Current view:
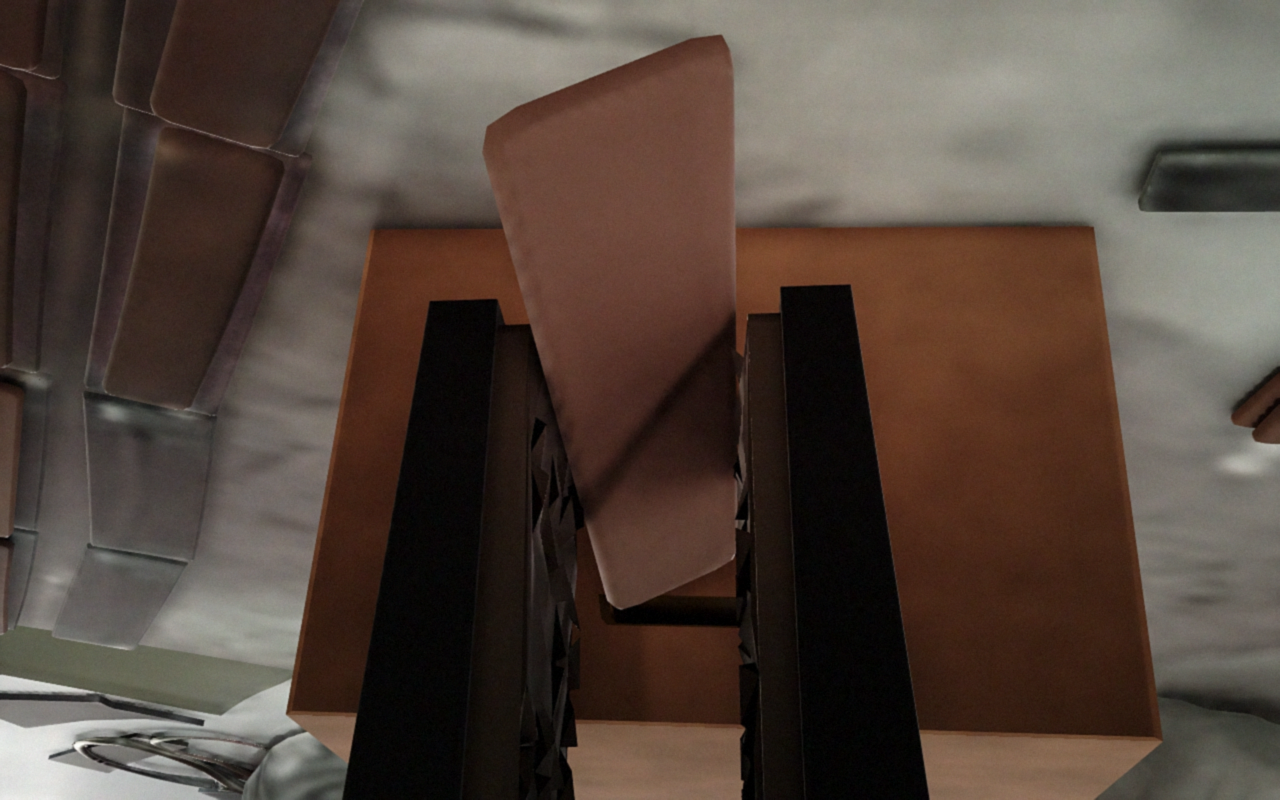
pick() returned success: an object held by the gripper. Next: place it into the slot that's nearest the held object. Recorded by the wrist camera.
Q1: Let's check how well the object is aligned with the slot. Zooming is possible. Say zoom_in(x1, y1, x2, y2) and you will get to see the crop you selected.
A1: zoom_in(540, 350, 900, 710)
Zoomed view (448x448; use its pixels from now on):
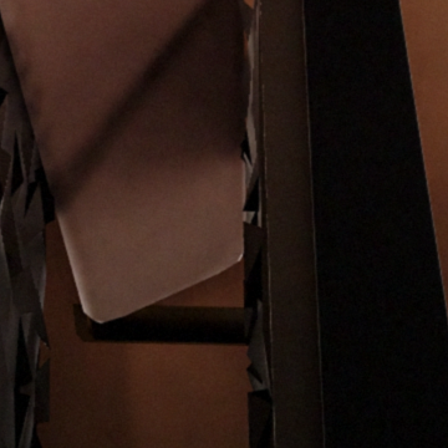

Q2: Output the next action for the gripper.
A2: Turn the object 27° clockwise, as seen from its rear end. Then slide it straight in.

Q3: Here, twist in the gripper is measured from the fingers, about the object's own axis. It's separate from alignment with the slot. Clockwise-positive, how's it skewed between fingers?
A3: -25°

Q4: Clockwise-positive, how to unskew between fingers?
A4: +25°
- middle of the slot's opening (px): (176, 324)
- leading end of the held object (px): (169, 291)
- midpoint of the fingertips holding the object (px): (138, 73)
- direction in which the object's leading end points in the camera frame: [0.07, 0.46, 0.88]
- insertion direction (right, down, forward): [0.08, 0.46, 0.88]
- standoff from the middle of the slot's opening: 8.9 mm
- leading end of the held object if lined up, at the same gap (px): (169, 285)
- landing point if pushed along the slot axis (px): (175, 331)
